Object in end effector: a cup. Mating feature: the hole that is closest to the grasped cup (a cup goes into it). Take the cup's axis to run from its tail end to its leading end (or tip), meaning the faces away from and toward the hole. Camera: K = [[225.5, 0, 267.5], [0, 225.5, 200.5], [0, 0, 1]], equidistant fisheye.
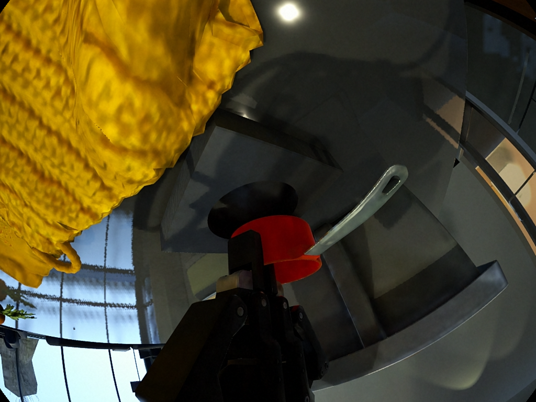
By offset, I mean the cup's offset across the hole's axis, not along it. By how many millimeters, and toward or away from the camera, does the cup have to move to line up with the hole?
23 mm toward the camera.

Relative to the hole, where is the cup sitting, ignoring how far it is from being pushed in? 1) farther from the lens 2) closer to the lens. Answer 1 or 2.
1

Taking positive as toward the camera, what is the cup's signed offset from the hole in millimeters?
-23 mm

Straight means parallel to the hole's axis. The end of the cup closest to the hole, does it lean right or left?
It leans right.

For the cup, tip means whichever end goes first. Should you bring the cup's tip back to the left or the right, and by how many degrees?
The left, 10°

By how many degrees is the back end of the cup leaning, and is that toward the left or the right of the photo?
10°, toward the left.

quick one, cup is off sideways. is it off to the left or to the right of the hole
to the right

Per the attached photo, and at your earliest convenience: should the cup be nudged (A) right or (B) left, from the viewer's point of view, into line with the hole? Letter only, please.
B

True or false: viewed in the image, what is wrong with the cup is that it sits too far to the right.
True
